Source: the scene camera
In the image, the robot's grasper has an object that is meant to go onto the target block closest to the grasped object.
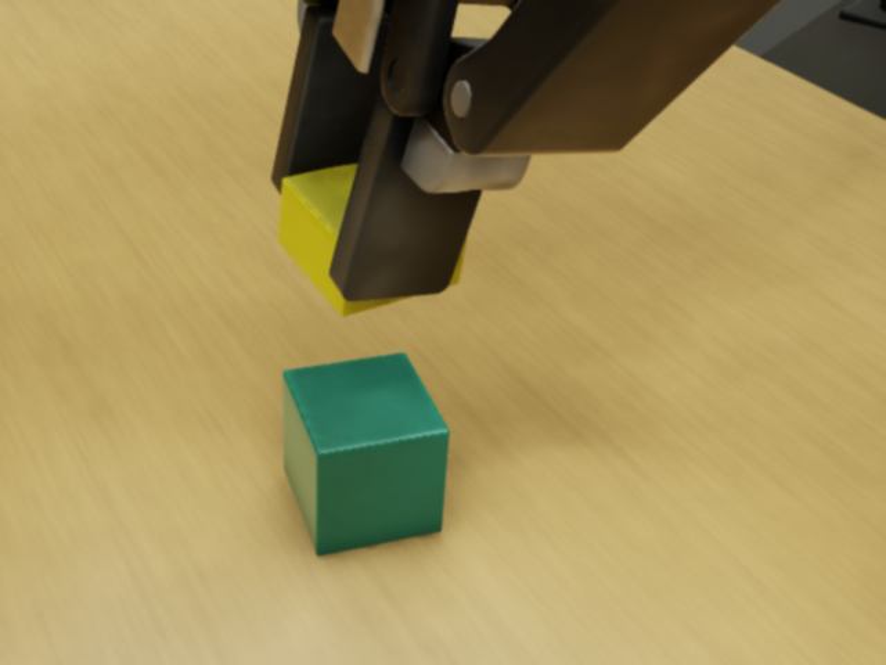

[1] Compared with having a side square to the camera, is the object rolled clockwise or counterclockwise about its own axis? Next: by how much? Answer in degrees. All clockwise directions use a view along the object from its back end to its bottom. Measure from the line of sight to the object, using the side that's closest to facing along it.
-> 35° counterclockwise
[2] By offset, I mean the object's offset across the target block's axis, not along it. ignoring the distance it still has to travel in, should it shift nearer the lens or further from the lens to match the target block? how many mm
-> nearer the lens, 2.2 mm
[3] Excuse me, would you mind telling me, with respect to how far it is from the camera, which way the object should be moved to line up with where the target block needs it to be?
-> Nearer the camera
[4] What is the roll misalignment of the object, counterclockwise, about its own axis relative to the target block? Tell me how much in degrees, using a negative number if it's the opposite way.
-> 14
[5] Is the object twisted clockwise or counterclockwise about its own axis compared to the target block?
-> Counterclockwise
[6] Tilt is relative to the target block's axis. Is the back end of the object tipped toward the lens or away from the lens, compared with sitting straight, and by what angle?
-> Toward the lens, 6°
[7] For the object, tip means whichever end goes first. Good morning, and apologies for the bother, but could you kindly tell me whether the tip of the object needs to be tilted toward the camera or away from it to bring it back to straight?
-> Toward
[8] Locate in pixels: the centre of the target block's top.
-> (364, 399)
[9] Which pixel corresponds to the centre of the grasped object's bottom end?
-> (367, 263)
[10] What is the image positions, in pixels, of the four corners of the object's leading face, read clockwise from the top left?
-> (276, 242), (390, 214), (460, 284), (342, 319)
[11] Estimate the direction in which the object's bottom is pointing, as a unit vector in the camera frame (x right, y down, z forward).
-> [-0.14, 0.77, 0.63]
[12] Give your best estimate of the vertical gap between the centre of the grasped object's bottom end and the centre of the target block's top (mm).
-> 30.8
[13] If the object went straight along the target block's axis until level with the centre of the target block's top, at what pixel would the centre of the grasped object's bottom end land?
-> (364, 392)
